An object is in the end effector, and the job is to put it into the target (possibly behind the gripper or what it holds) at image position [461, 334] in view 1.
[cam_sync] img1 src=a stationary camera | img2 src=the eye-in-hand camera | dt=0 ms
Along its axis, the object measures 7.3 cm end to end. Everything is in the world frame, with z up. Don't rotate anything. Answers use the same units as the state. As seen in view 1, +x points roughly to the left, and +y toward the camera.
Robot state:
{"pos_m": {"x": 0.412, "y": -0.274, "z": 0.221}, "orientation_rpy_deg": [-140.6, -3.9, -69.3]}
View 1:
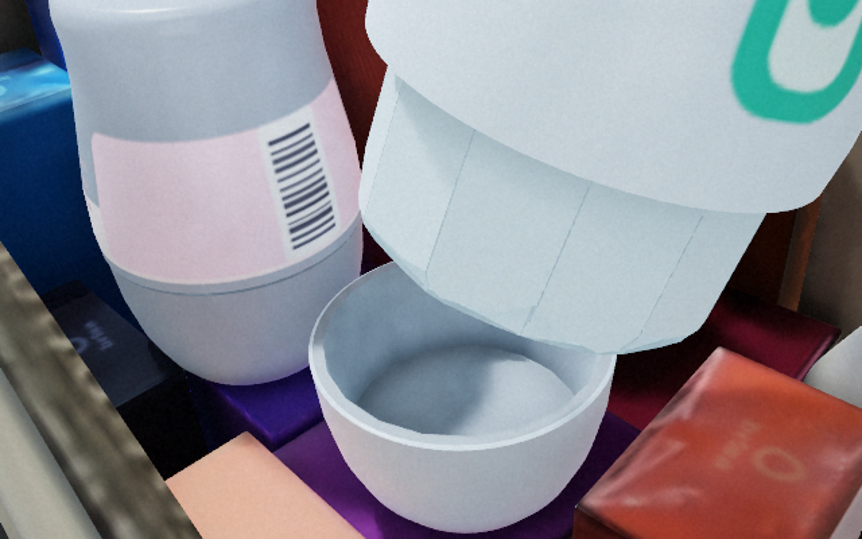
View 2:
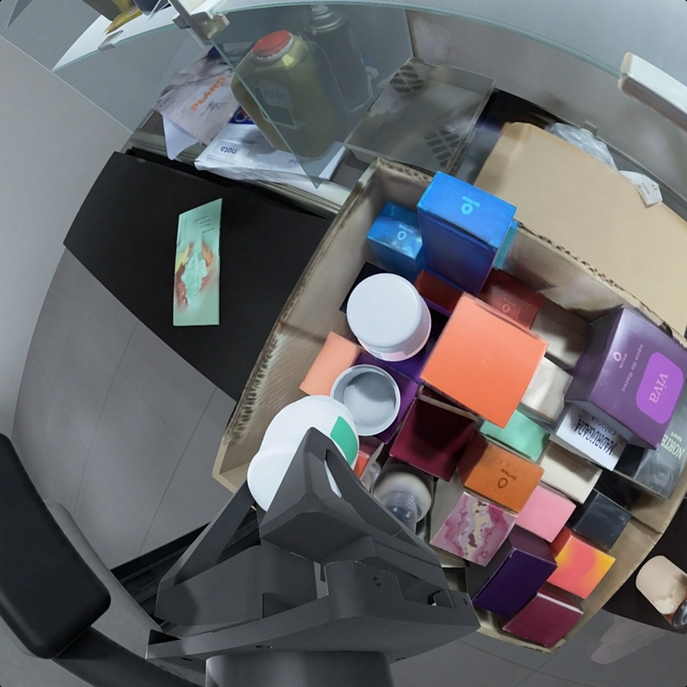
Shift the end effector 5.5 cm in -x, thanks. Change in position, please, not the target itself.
{"x": -0.055, "y": 0.000, "z": 0.000}

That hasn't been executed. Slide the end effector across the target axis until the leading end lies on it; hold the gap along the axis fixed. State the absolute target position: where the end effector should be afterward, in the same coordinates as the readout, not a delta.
{"x": 0.421, "y": -0.300, "z": 0.221}

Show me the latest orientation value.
[-140.6, -3.9, -69.3]
